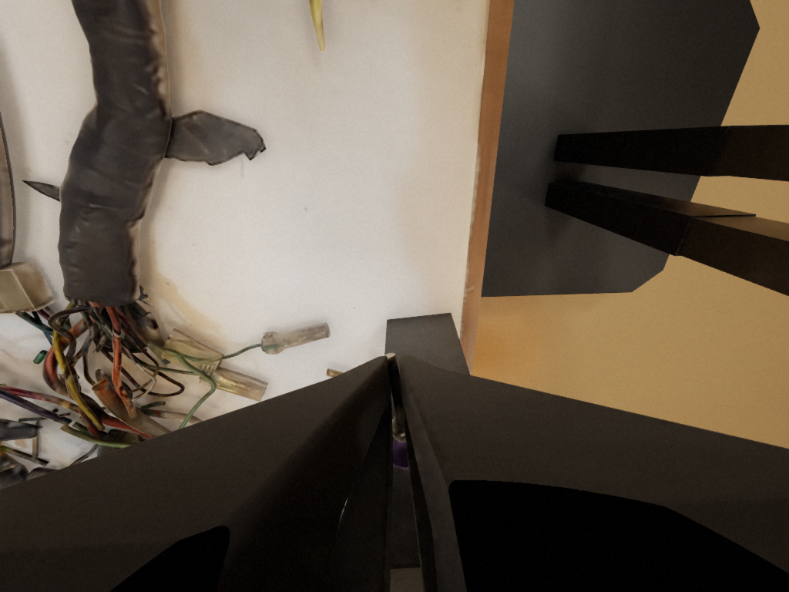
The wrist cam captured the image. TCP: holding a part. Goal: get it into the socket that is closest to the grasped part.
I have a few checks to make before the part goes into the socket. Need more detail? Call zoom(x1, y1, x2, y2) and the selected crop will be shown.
zoom(320, 350, 480, 510)
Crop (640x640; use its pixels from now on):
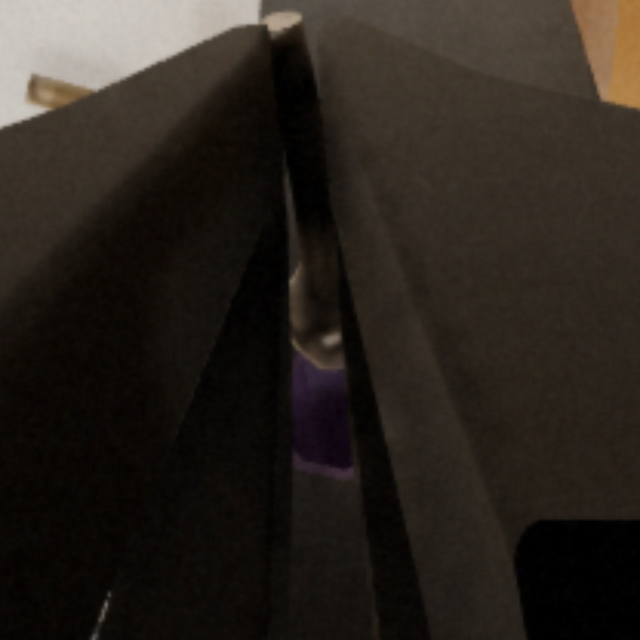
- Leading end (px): x=335, y=352
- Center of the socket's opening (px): x=343, y=405
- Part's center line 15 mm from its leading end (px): x=301, y=170
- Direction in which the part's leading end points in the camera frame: [0.17, 0.96, 0.20]
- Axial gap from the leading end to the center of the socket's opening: 8.5 mm
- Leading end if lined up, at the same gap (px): x=330, y=330
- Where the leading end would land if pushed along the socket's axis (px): x=348, y=428

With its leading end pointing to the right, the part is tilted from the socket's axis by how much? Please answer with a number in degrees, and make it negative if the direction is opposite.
0.4

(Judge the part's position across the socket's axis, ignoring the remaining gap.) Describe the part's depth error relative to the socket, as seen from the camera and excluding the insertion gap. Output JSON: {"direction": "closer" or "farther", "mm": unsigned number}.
{"direction": "closer", "mm": 2.0}

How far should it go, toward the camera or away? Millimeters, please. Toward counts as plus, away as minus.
-2.0 mm

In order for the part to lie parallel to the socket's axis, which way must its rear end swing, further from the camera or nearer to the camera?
Nearer

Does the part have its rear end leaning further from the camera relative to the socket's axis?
Yes
